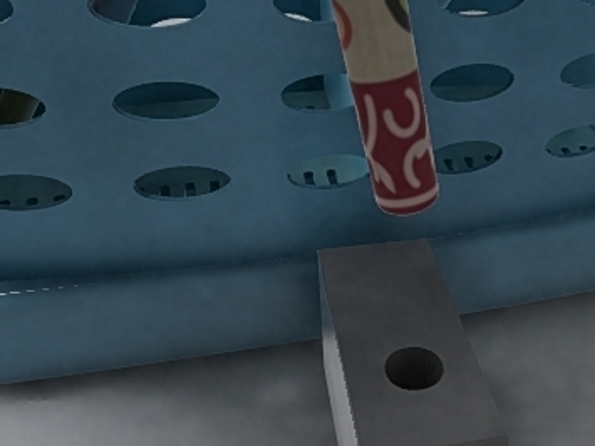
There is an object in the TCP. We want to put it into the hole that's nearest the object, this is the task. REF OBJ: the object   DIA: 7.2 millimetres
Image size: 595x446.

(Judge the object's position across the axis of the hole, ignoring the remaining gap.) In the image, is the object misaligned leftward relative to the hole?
Yes
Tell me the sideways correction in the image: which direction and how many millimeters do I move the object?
Right, 1.6 mm
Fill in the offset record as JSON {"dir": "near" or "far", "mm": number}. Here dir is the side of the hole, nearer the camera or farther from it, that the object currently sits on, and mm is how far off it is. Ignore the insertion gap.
{"dir": "near", "mm": 2.7}
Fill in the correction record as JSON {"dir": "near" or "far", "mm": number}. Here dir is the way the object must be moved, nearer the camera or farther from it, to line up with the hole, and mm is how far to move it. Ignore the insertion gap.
{"dir": "far", "mm": 2.7}
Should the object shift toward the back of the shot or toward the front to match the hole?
Toward the back
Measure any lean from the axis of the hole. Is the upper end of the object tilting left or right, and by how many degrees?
Left, 12 degrees
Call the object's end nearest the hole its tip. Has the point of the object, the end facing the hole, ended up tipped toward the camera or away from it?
Toward the camera
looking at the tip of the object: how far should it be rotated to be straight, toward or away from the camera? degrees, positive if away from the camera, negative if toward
+6°
